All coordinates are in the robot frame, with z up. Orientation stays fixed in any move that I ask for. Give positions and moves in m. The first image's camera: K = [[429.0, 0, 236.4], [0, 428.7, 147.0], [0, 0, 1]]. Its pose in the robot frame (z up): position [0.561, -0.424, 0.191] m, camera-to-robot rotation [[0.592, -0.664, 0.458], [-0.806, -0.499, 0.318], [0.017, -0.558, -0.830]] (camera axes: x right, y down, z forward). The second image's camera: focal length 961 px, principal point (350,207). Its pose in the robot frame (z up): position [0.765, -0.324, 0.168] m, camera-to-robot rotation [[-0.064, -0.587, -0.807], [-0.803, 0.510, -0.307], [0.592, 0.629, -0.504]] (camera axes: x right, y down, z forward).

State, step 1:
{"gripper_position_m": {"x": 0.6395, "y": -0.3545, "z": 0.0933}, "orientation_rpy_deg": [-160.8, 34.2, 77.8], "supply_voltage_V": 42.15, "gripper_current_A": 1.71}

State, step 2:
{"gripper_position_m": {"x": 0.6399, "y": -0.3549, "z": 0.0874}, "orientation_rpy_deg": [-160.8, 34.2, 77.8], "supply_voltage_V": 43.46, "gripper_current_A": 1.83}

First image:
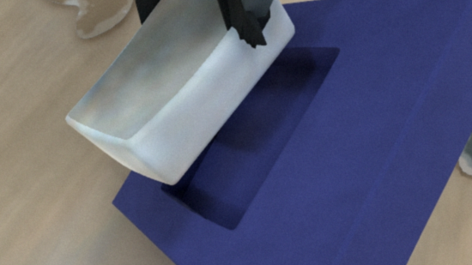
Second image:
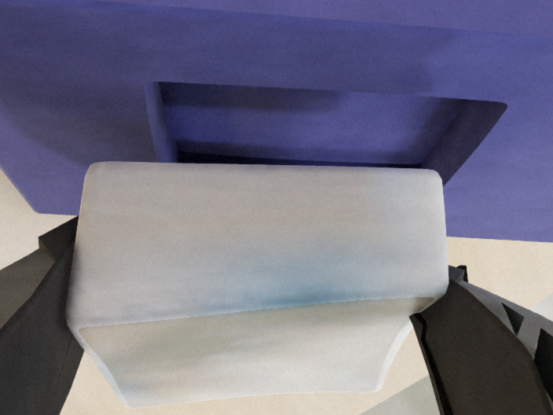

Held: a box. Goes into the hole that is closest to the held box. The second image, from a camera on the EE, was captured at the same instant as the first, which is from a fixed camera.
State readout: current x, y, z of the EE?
{"x": 0.6399, "y": -0.3549, "z": 0.0874}
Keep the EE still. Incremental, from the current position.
{"x": 0.0000, "y": 0.0000, "z": 0.0000}
